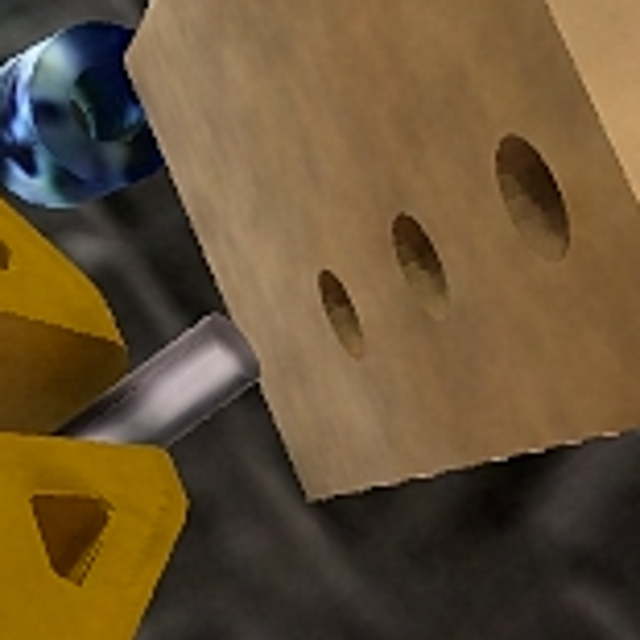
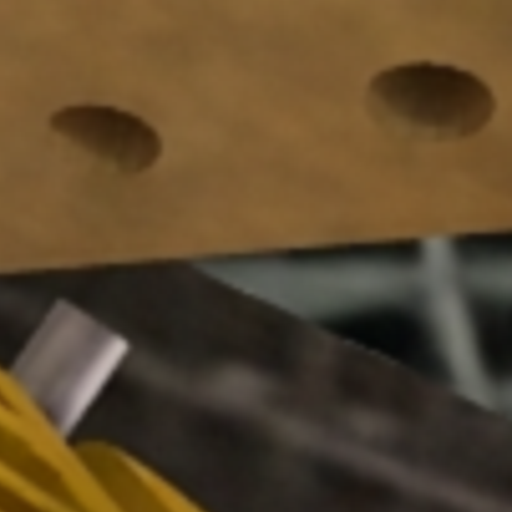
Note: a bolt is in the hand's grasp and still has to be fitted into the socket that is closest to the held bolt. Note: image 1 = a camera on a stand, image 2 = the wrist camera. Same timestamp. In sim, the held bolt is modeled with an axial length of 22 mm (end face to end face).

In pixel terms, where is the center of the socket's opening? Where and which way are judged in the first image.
(420, 266)
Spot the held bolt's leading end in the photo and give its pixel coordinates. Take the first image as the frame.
(235, 346)
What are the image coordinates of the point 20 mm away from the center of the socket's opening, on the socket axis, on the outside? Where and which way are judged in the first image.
(136, 392)
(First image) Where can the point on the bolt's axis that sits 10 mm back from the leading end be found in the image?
(107, 440)
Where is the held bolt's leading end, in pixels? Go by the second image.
(94, 321)
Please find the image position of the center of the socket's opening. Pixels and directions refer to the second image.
(101, 140)
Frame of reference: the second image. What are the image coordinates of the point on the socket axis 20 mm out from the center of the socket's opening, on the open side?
(38, 408)
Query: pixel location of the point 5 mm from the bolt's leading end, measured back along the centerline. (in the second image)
(48, 389)
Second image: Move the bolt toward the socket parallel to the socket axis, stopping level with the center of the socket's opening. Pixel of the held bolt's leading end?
(136, 136)
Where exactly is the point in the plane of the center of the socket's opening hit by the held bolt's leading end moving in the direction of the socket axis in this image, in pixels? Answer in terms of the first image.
(431, 259)
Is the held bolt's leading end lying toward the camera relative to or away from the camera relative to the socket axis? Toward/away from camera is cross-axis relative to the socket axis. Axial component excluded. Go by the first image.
Toward
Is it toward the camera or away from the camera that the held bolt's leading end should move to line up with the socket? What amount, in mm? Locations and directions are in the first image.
3 mm away
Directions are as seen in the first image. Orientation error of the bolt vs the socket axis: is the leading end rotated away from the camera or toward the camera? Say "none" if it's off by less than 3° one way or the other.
Toward
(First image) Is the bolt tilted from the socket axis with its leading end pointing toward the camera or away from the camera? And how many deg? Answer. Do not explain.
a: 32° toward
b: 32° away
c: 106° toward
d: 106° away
a
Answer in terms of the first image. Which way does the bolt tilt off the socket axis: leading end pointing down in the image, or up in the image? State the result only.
Up
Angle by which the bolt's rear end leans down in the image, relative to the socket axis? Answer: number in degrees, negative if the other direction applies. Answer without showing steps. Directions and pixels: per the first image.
+12
